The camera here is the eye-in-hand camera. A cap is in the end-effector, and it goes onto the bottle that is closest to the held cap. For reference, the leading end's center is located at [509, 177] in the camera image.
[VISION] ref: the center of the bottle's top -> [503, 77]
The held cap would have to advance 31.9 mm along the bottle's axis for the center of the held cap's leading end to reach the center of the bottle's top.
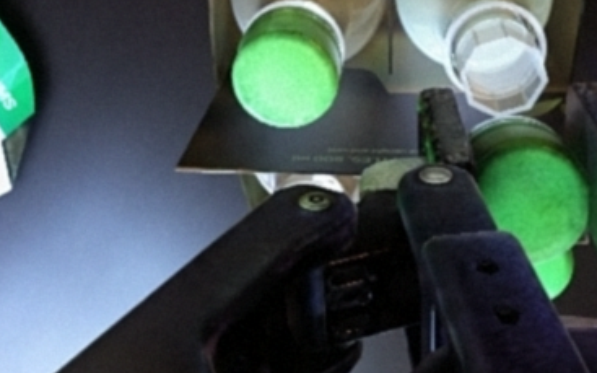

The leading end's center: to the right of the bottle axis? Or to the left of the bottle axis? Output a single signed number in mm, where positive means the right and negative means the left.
-5.3
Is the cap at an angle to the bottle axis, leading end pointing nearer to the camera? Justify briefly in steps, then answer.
If it were straight, the cap would be seen about 30° from end-on
It's seen about 19° from end-on
Its rear end leans 30 - 19 = 11° nearer to the camera, so its leading end points further from the camera
So: No
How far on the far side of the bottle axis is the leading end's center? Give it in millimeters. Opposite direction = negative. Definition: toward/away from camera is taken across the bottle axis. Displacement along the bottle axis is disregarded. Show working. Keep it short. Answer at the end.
Leading end at [509, 177], bottle at [503, 77]
Gap along the axis ≈ 31.9 mm
Pushed straight on, it lands at [491, 112]
Its miss has a component of 29.2 px further from the camera
Scale that way ≈ 3.84 px/mm
Offset = 29.2 / 3.84 = 7.6 mm
So: 7.6
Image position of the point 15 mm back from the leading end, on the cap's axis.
[523, 200]
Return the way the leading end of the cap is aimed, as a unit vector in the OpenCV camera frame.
[0.00, -0.18, 0.98]
